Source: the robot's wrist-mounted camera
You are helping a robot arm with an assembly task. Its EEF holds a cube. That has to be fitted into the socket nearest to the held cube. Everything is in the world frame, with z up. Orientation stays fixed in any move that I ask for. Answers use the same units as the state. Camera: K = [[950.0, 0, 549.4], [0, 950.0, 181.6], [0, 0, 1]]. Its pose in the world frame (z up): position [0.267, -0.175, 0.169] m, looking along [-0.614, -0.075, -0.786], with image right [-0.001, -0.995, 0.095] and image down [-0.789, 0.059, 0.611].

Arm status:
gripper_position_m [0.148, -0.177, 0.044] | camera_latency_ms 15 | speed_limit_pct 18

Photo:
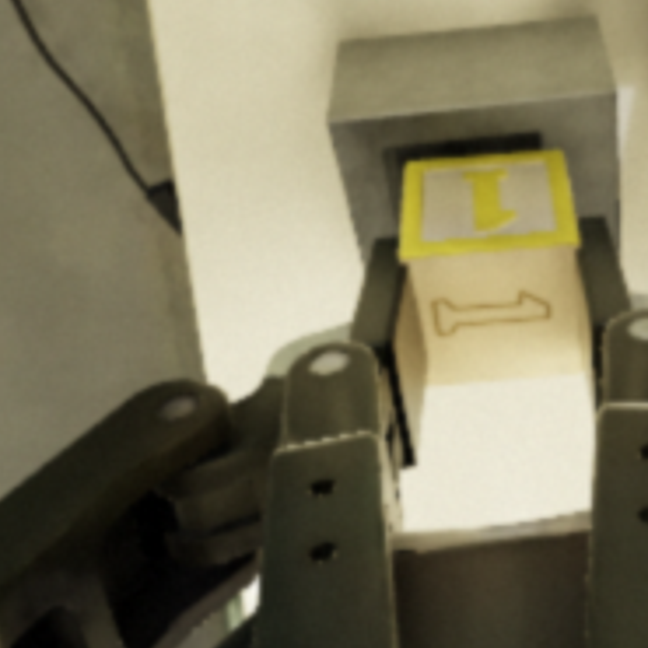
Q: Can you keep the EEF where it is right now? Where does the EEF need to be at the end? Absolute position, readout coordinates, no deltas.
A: [0.148, -0.177, 0.044]
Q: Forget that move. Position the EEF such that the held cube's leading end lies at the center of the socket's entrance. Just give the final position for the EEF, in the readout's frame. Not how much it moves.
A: [0.150, -0.174, 0.041]
